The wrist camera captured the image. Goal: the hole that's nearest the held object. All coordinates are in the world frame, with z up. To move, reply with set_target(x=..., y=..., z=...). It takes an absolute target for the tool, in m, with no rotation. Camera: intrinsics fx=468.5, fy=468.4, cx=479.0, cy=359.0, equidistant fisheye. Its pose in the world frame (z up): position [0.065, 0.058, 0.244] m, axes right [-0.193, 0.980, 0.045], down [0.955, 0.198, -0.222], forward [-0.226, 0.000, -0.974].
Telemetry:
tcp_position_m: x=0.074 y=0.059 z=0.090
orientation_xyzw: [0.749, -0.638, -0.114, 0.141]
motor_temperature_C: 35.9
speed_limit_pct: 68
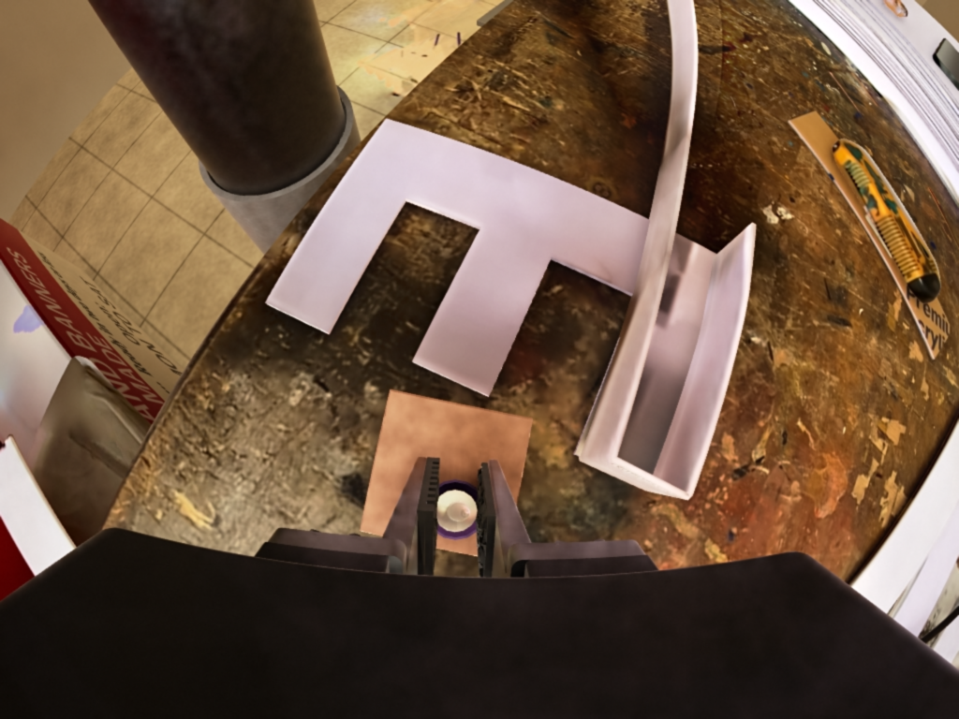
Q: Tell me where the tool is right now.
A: x=0.074 y=0.059 z=0.090

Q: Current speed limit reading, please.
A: 68%

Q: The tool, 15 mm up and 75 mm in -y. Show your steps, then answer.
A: Now at x=0.074 y=0.059 z=0.090
Move by x=0.000 y=-0.075 z=0.015
x: 0.074 + 0.000 = 0.074
y: 0.059 - 0.075 = -0.016
z: 0.090 + 0.015 = 0.105
Answer: set_target(x=0.074, y=-0.016, z=0.105)

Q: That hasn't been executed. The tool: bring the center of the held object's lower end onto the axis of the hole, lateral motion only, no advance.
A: set_target(x=0.074, y=0.059, z=0.090)
